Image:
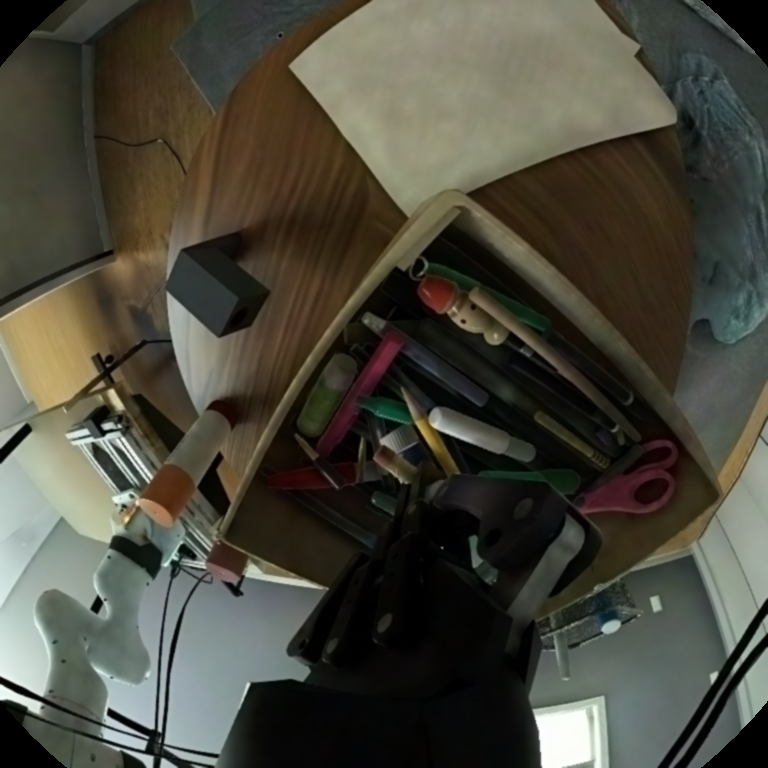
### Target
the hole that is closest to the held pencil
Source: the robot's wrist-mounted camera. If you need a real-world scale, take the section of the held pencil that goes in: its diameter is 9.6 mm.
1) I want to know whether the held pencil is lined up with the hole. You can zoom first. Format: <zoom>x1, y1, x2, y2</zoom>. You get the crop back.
<zoom>160, 300, 480, 620</zoom>
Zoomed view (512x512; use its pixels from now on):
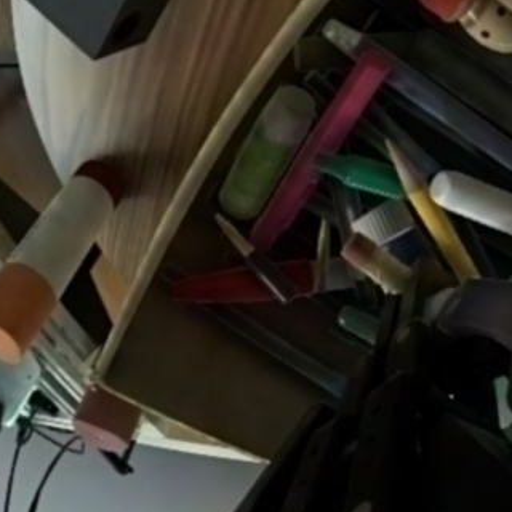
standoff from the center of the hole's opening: 89.3 mm
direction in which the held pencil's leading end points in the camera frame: [-0.78, -0.62, -0.09]
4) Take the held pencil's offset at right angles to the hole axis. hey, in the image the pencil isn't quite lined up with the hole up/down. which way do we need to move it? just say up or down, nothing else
up
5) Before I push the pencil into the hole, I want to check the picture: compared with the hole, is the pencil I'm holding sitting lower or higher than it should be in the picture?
lower
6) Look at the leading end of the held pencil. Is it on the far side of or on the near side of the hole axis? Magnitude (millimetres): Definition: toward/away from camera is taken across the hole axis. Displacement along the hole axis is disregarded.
far side, 13.9 mm
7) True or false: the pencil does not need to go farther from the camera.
True
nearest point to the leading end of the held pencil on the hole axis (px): (371, 227)
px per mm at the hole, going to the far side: 1.3
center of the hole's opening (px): (126, 28)
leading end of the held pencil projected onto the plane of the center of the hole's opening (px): (123, 58)
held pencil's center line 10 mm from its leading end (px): (374, 261)
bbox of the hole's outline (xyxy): [112, 13, 139, 43]
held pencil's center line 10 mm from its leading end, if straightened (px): (374, 262)
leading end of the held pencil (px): (349, 242)
